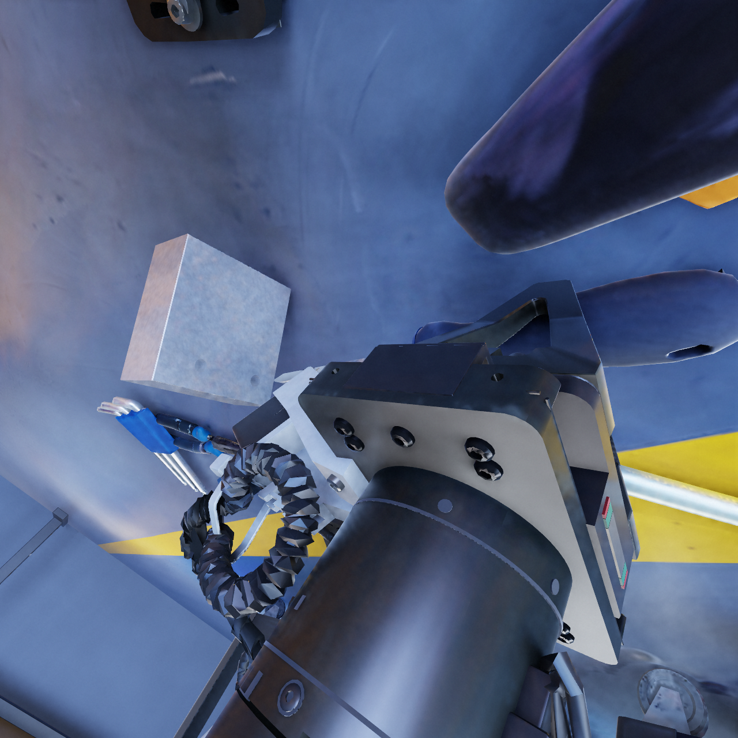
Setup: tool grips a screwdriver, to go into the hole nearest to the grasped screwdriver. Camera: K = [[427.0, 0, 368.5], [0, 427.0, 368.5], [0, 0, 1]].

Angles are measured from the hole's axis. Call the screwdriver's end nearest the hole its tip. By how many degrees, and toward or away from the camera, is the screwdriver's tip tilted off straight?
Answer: 3 degrees, toward the camera.

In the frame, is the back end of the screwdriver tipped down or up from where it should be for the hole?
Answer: up

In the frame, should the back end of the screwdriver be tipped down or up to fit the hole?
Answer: down

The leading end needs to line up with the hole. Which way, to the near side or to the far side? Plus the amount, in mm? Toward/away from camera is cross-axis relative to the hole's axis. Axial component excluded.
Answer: 8.0 mm to the near side

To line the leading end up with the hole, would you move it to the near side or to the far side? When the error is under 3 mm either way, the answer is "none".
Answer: near side

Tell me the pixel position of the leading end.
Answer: (275, 380)

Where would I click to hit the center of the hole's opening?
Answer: (255, 380)

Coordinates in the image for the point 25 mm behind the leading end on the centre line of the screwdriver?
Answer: (307, 375)

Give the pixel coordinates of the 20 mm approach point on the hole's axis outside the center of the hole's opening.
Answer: (278, 381)

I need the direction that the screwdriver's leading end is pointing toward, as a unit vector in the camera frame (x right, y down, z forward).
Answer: [-0.83, 0.12, 0.55]

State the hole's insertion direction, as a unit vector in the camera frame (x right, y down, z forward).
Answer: [-0.80, 0.01, 0.60]

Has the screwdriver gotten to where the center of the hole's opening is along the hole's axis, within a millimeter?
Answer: no

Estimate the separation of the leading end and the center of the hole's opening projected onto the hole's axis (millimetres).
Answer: 7.7

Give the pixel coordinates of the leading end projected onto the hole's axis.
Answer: (264, 381)

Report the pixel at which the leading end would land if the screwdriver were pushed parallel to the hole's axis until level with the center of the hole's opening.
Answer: (266, 380)
